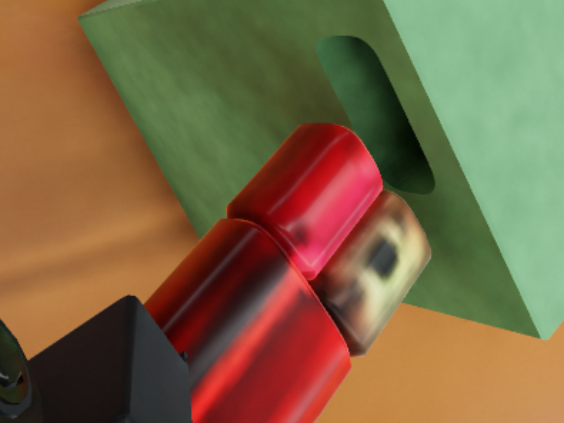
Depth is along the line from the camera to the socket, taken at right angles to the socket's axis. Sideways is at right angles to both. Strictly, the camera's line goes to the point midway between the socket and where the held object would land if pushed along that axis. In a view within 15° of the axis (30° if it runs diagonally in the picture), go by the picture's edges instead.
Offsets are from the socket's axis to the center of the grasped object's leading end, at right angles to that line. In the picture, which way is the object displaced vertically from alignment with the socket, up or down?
Down
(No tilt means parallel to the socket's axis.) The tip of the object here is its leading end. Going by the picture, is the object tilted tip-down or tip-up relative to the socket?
tip-up
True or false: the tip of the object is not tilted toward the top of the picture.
False
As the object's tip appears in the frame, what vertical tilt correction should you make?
Tip tilted down
